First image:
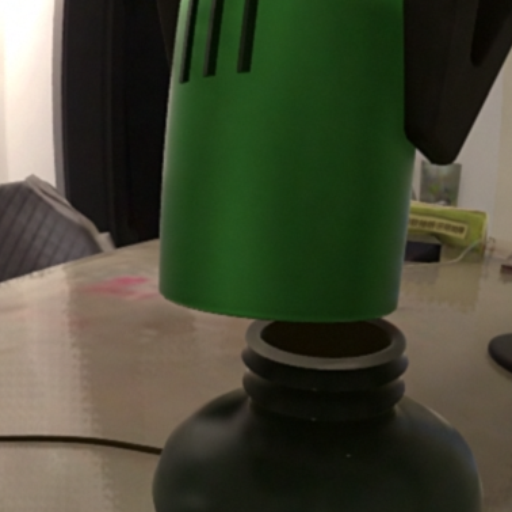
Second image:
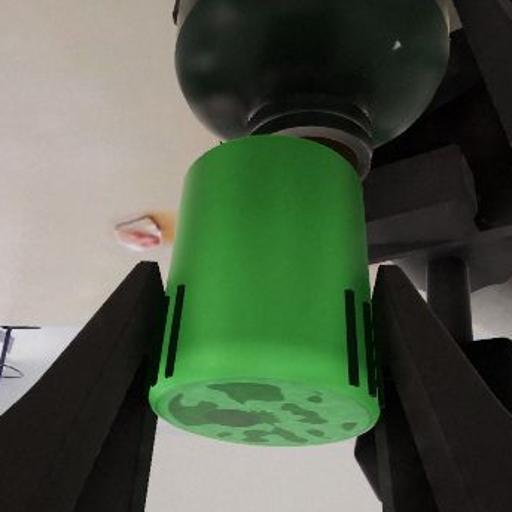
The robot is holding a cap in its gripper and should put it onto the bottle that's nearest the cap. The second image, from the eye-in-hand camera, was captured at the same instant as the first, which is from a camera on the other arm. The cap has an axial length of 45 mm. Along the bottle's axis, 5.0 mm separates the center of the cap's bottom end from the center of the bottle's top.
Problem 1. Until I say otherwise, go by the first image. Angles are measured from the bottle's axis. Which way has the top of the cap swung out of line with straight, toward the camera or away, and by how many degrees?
Away from the camera, 6°
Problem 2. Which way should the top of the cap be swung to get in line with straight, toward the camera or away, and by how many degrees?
Toward the camera, 6°
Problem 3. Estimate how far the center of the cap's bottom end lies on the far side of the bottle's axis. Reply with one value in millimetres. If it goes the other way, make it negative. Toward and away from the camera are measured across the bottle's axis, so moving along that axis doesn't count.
1.6
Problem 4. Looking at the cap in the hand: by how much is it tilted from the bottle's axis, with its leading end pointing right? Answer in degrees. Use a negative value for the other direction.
-3
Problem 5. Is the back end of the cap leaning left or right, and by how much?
Right, 3°
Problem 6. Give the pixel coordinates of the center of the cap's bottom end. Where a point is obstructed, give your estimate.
[278, 294]
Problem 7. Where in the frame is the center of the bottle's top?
[326, 329]
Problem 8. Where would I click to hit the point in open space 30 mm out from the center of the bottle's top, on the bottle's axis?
[334, 130]
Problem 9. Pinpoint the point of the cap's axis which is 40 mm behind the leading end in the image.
[300, 40]
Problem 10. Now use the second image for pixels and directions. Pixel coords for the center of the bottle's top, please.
[307, 170]
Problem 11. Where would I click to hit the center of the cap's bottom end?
[270, 198]
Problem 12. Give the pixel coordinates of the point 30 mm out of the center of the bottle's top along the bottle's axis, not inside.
[307, 308]
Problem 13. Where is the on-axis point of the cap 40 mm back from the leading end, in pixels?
[263, 386]
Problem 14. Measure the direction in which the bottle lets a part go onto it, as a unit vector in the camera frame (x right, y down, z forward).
[0.07, -0.88, 0.46]
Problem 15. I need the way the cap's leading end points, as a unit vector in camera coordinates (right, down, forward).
[0.08, -0.82, 0.56]
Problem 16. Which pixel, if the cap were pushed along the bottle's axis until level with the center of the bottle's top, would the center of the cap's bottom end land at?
[271, 177]
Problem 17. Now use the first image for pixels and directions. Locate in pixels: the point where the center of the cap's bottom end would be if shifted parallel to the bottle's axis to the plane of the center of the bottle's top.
[278, 324]
